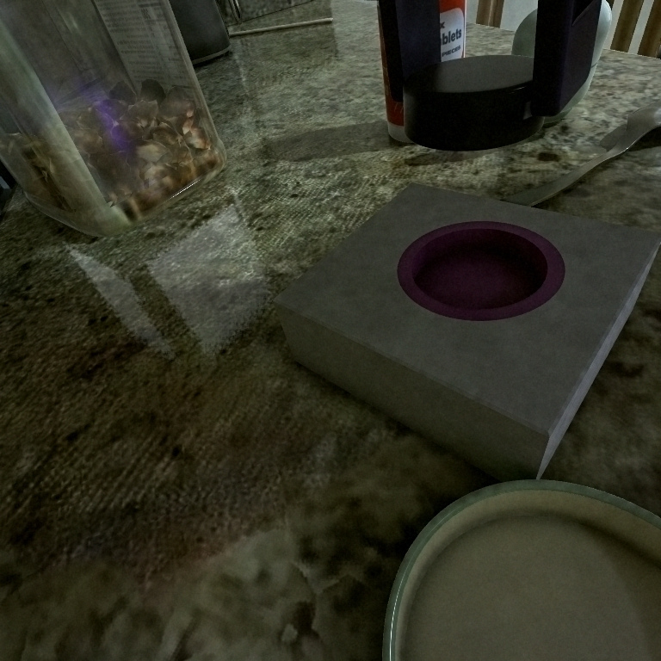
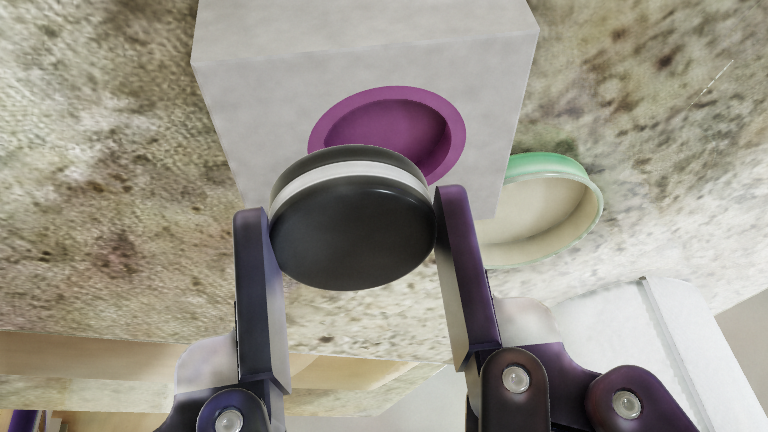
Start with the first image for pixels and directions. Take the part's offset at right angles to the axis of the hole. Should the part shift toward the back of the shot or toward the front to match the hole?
Toward the front

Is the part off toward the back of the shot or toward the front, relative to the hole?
Toward the back

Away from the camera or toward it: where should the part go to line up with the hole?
Toward it

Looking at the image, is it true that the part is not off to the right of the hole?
Yes

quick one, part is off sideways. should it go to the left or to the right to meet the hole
to the right

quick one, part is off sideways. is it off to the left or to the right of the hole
to the left

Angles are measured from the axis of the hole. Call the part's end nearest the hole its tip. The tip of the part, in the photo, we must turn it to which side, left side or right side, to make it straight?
right

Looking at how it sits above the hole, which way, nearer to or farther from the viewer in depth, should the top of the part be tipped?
Toward the viewer
